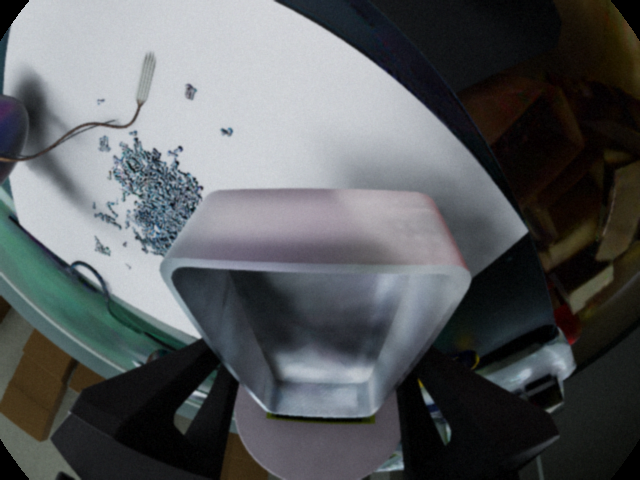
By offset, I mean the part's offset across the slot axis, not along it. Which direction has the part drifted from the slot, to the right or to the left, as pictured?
It has drifted to the left.

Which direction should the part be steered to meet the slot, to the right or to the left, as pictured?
It should be steered to the right.

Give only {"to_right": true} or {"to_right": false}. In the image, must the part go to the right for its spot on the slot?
{"to_right": true}

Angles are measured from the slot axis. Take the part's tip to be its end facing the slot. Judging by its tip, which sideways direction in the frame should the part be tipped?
Left

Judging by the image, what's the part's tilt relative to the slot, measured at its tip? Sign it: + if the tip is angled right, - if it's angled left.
3°

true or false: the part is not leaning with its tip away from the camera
false
